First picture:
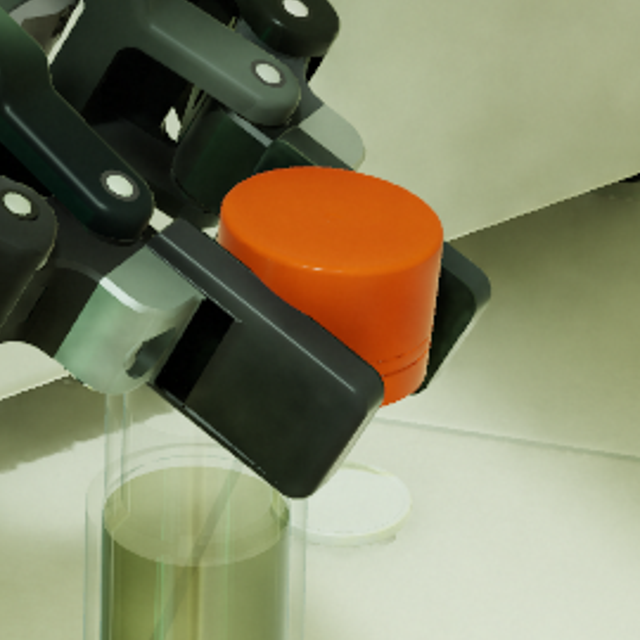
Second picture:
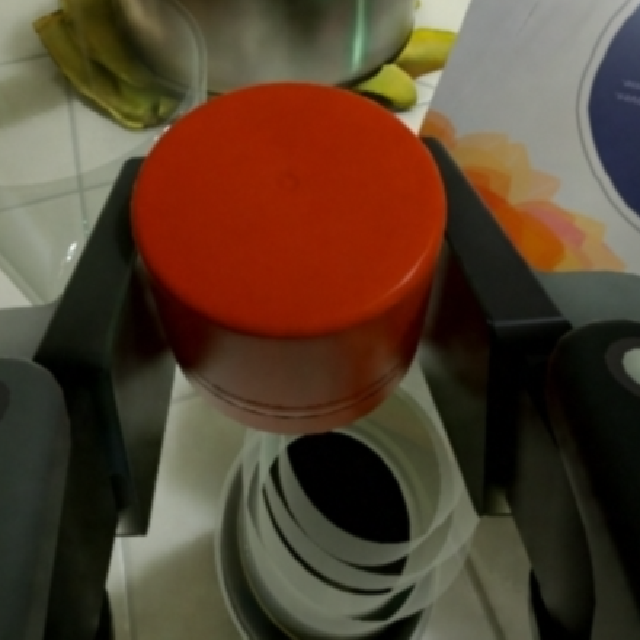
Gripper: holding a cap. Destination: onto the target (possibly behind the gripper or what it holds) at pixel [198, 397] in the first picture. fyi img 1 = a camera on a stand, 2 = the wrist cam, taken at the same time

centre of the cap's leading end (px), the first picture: [314, 357]
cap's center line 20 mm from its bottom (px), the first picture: [331, 232]
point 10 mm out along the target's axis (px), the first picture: [199, 336]
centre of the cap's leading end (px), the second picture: [291, 295]
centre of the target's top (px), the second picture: [374, 429]
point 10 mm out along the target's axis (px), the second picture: [387, 402]
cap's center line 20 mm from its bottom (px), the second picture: [285, 196]
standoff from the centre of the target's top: 6.0 mm
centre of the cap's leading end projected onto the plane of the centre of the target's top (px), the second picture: [289, 315]
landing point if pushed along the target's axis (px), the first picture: [313, 394]

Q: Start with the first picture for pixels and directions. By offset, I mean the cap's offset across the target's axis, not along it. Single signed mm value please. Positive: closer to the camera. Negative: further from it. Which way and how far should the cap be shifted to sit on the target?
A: 1.8

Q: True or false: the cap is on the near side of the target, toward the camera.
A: False

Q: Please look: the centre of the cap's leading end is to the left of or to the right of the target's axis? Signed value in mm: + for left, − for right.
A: -16.1

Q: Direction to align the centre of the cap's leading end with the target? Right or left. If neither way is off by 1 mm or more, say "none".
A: left

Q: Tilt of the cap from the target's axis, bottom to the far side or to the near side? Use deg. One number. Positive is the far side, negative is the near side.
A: -1

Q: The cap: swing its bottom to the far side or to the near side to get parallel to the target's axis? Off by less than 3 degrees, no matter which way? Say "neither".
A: neither

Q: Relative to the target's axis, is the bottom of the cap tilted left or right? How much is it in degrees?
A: left, 5 degrees
